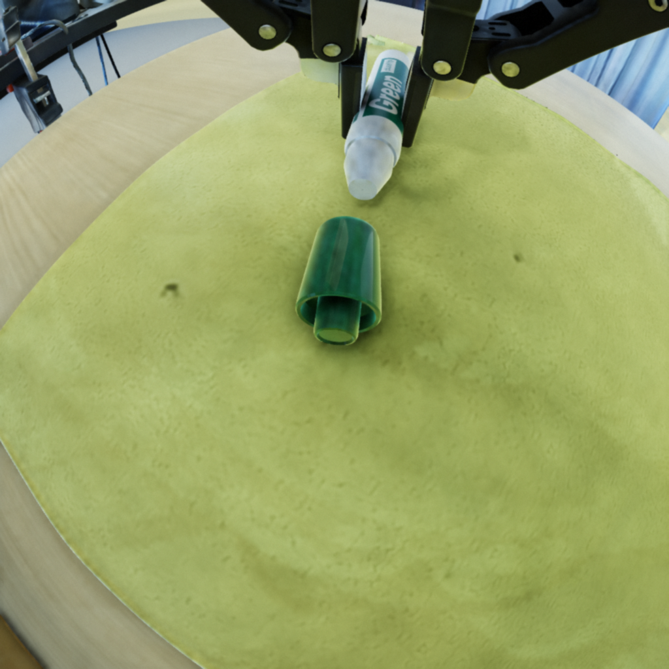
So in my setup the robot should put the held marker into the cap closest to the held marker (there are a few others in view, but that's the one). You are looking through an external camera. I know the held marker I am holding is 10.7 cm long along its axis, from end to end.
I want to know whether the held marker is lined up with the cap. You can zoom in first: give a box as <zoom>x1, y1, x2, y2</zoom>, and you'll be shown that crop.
<zoom>230, 50, 460, 280</zoom>
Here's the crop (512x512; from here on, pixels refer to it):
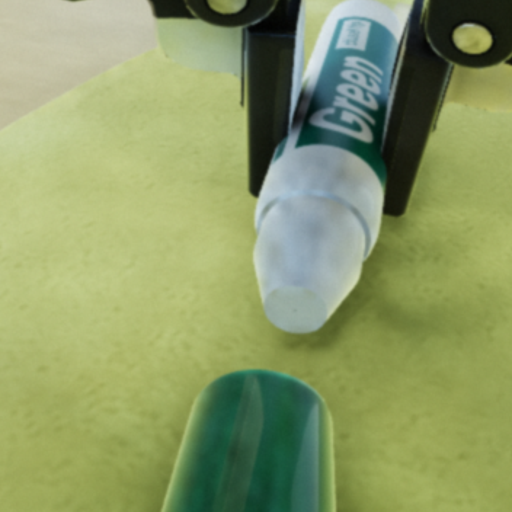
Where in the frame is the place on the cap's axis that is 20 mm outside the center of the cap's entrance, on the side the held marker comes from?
[276, 305]
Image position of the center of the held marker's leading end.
[295, 310]
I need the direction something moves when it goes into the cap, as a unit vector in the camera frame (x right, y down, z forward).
[-0.12, 0.91, -0.41]
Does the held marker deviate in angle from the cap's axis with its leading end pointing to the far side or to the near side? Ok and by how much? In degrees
far side, 1°
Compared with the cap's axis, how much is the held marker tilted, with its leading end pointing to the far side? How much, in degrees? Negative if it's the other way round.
1
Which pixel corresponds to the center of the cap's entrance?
[262, 416]
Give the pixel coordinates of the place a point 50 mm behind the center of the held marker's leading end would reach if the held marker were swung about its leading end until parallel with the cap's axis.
[312, 132]
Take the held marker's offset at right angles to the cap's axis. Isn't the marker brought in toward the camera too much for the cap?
Yes
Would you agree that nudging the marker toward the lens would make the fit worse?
Yes
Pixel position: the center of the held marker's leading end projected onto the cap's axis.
[273, 329]
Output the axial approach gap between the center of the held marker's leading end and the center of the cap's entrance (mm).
15.1 mm
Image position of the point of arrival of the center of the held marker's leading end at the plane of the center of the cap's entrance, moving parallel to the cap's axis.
[286, 397]
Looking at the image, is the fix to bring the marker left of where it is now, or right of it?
The fix is to bring it left.
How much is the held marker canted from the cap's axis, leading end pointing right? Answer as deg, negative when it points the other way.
-5
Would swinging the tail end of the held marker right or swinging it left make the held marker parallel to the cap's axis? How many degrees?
left, 5°
